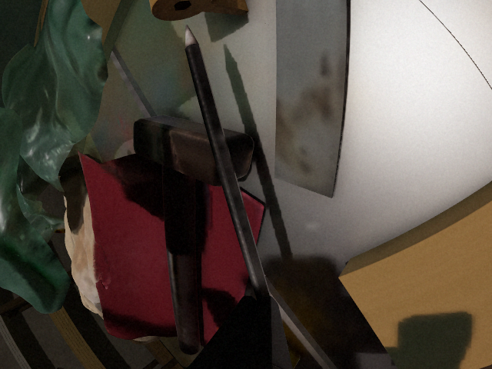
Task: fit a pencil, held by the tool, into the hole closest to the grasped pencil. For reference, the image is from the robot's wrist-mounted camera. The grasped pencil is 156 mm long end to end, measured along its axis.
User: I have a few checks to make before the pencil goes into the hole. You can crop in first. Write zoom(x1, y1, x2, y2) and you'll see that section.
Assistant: zoom(140, 0, 240, 100)
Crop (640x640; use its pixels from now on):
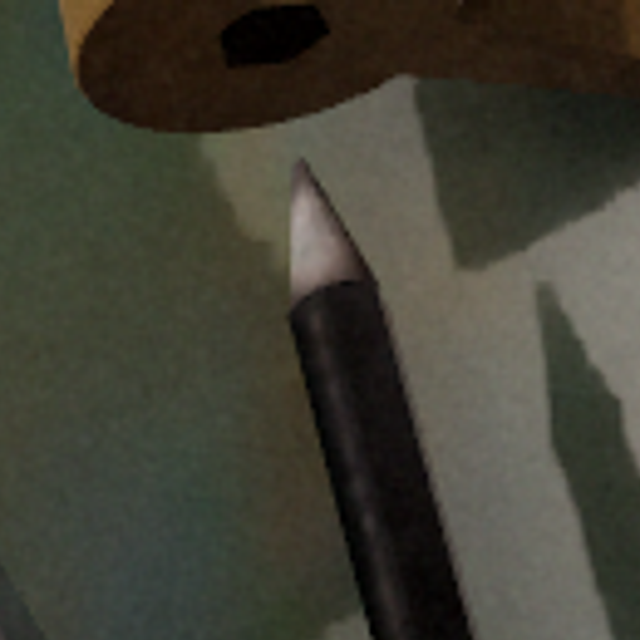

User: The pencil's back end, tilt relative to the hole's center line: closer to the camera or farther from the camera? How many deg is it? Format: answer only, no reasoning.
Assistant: Closer, 3.9°

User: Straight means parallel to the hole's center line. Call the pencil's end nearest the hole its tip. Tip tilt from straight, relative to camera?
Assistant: 3.9° away from the camera.

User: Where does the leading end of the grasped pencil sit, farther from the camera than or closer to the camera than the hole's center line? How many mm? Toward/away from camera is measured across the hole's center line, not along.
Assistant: Farther, 9.4 mm

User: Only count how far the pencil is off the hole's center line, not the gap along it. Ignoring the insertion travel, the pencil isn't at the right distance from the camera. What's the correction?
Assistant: Bring it closer to the camera.

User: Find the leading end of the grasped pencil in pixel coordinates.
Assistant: (299, 162)

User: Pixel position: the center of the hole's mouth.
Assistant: (269, 36)

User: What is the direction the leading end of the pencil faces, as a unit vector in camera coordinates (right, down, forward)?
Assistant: [-0.27, -0.96, -0.12]

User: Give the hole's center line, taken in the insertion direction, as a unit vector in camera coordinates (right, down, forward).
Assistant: [-0.25, -0.95, -0.19]

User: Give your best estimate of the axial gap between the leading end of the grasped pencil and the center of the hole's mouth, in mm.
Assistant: 5.9 mm

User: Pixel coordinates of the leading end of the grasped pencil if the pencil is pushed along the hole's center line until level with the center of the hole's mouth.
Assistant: (283, 98)

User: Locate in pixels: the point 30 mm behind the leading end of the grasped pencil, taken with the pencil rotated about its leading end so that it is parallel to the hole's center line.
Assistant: (390, 533)
